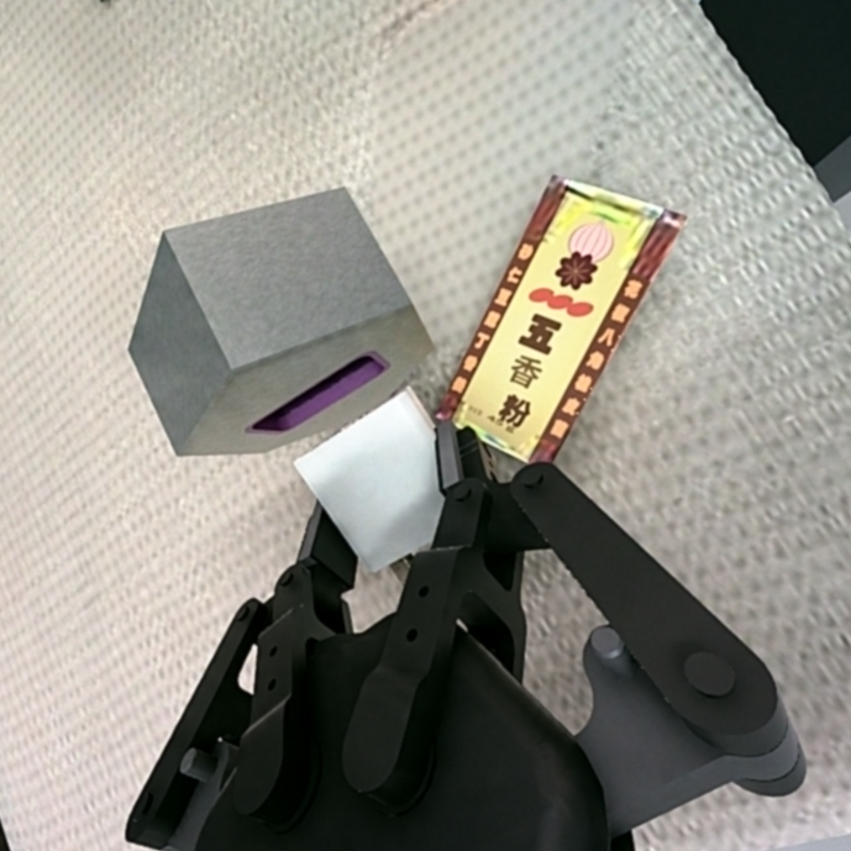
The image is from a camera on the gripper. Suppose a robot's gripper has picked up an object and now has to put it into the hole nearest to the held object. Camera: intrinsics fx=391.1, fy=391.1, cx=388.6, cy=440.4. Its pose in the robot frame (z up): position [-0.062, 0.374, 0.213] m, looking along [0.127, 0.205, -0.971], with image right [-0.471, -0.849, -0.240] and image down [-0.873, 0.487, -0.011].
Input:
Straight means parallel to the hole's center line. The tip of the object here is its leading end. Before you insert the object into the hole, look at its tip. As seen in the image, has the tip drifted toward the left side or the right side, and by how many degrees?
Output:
The left side, 6 degrees

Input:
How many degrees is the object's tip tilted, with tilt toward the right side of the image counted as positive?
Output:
-6°

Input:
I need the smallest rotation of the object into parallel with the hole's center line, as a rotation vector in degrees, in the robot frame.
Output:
[0, 15, -2]

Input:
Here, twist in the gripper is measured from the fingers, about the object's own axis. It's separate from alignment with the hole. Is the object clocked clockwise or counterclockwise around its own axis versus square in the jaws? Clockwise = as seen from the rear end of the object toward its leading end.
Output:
Clockwise

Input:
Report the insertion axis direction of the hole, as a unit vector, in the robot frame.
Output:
[1.00, 0.00, 0.00]

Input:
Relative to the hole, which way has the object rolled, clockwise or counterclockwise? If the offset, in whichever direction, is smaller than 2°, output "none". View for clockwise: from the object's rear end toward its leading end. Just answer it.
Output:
none

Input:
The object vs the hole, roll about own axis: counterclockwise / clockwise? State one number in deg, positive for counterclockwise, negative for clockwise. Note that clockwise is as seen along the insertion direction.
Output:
0

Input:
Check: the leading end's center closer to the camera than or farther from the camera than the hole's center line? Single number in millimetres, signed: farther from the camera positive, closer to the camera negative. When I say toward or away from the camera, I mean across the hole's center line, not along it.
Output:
0

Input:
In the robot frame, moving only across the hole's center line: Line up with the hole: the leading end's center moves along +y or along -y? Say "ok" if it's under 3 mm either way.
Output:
+y

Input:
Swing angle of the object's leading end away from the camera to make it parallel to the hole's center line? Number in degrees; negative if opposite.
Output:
14

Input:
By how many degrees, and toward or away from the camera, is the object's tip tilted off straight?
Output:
14 degrees, toward the camera.

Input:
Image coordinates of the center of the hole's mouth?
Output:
x=321, y=397

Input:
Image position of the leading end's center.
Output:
x=352, y=422

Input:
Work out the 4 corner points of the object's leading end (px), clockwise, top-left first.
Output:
x=288, y=465, x=311, y=447, x=410, y=384, x=406, y=390

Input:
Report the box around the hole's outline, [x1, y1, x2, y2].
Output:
[245, 352, 387, 431]

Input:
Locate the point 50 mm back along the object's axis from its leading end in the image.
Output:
x=423, y=529

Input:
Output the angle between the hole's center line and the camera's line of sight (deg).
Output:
73°

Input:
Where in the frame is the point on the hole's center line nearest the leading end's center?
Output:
x=338, y=430

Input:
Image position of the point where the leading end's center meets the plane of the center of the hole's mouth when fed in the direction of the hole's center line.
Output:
x=335, y=390
